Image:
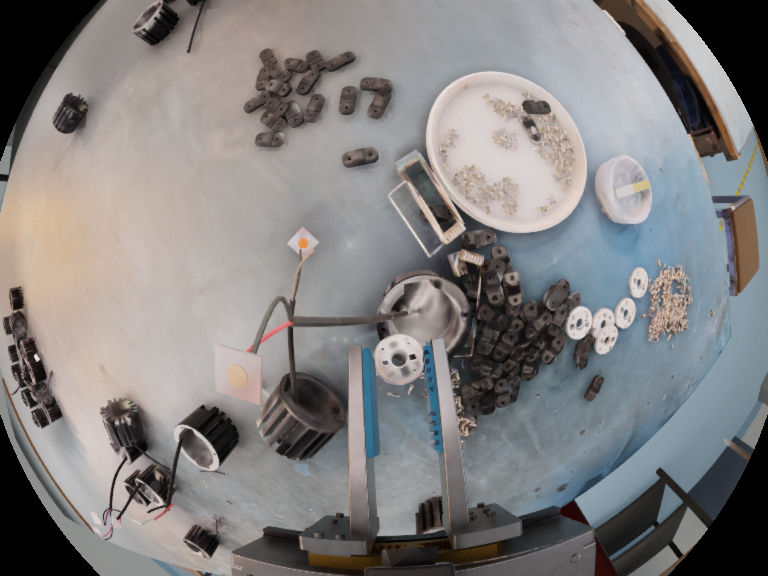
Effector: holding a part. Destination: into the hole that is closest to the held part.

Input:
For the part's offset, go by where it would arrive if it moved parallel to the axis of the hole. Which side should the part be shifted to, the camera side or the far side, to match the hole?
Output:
The camera side, 13.9 mm.
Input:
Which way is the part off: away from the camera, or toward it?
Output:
away
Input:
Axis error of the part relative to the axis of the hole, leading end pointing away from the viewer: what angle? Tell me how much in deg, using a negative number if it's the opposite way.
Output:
6.4
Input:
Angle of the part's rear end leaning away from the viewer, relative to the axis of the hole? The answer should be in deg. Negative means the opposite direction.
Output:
-6.4
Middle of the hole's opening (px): (424, 323)
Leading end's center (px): (398, 359)
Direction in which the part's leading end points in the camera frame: [0.05, -0.02, 1.00]
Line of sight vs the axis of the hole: 15.7°
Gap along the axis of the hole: 10.9 mm
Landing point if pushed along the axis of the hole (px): (399, 351)
